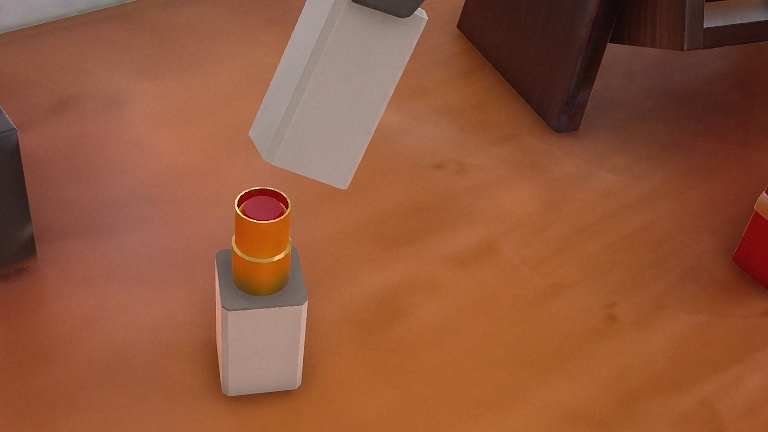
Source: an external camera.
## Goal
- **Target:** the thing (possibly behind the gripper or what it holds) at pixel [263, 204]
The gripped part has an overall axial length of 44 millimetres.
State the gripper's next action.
Tilt the gripped part's top 21° to the left and 23° toward the viewer, pivoting on its leading end. Move the gripped part 7.5 mm to the left and 5.8 mm toward the viewer. Then push it straight on.

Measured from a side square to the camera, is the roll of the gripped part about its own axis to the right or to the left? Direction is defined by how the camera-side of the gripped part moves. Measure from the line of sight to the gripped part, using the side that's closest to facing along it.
right
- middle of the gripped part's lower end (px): (297, 160)
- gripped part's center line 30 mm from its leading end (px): (350, 43)
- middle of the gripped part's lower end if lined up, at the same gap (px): (264, 174)
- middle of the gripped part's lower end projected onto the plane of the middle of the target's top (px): (295, 190)
